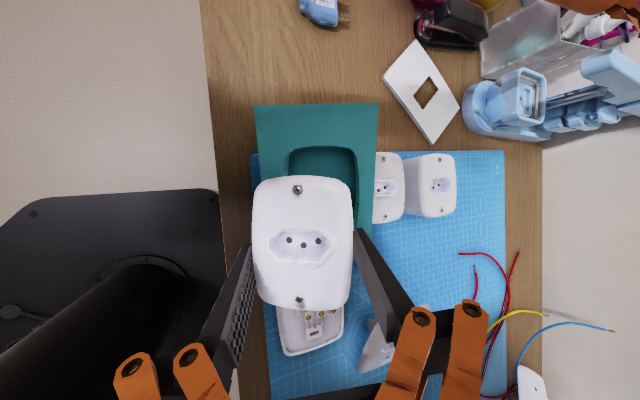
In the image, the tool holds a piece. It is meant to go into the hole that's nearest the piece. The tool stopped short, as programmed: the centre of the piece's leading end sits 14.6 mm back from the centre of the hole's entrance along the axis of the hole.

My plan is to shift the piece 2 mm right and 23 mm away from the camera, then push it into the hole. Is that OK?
Not yet. That move goes the wrong way. Tilt the piece's back end 10 degrees right and 12 degrees away from the camera, pivoting on its leading end. Move the piece 2 mm right and 23 mm towards the camera. Then push it straight in.
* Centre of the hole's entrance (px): (321, 196)
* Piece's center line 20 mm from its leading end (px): (309, 235)
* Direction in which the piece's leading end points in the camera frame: [0.18, -0.07, 0.98]
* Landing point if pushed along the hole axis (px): (316, 222)
